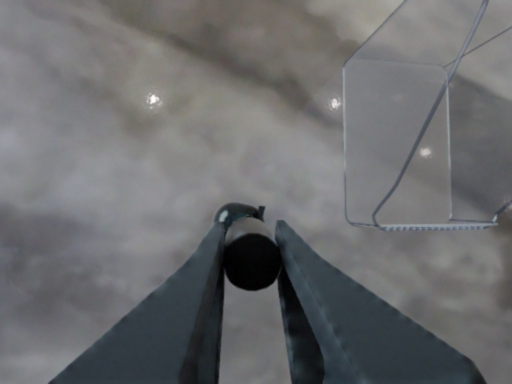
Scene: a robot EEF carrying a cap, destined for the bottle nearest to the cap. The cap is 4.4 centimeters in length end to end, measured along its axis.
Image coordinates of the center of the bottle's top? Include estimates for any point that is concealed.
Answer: (250, 232)

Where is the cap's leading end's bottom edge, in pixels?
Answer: (248, 262)

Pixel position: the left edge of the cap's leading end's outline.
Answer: (225, 239)

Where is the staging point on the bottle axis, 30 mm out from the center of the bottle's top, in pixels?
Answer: (261, 239)

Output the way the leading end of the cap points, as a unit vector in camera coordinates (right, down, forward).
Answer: [-0.05, -0.01, 1.00]

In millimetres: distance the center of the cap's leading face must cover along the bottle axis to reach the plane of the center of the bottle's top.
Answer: Unclear from nearly end-on: probably 0 to 8 mm. A side view would help.

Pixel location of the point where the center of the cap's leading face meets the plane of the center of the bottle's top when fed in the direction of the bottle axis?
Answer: (247, 239)

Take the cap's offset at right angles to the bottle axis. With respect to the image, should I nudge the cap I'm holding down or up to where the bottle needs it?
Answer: up

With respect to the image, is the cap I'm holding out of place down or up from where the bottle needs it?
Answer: down

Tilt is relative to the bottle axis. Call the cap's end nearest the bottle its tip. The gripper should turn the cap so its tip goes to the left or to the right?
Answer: So the tip goes to the left.

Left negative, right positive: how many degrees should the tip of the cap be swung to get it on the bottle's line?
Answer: -6°

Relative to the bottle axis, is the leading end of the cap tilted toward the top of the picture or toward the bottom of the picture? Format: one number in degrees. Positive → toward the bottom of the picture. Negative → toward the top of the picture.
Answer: -3

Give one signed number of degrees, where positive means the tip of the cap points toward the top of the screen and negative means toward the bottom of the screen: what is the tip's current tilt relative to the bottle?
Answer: 3

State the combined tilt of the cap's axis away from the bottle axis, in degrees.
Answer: 6
